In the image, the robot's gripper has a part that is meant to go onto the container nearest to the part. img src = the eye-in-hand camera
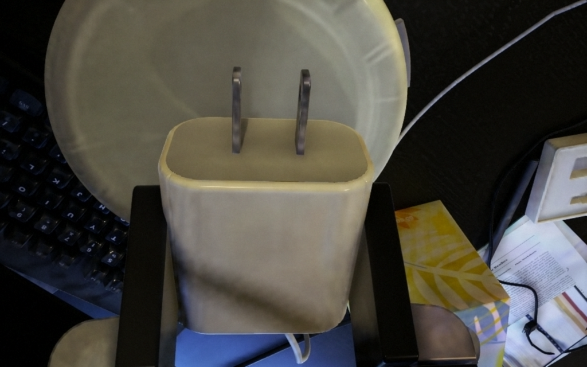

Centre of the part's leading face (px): [264, 191]
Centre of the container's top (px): [239, 122]
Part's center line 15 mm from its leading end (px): [265, 229]
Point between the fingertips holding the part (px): [263, 197]
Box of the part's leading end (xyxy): [193, 113, 340, 253]
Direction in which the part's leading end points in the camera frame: [-0.06, -0.56, 0.82]
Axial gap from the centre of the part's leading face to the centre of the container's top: 28 mm
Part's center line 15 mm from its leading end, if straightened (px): [271, 229]
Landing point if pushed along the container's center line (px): [255, 137]

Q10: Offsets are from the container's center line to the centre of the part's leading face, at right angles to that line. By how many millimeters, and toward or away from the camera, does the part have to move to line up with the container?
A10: 6 mm toward the camera.

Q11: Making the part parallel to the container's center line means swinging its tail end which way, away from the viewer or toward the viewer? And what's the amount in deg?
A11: 1° away

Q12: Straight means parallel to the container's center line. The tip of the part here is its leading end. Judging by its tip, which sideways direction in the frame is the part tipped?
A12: Right

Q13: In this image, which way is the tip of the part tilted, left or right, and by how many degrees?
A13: Right, 5 degrees

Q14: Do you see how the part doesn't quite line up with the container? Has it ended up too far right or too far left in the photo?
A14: It's ended up too far right.

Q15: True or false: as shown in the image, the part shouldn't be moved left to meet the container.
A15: False
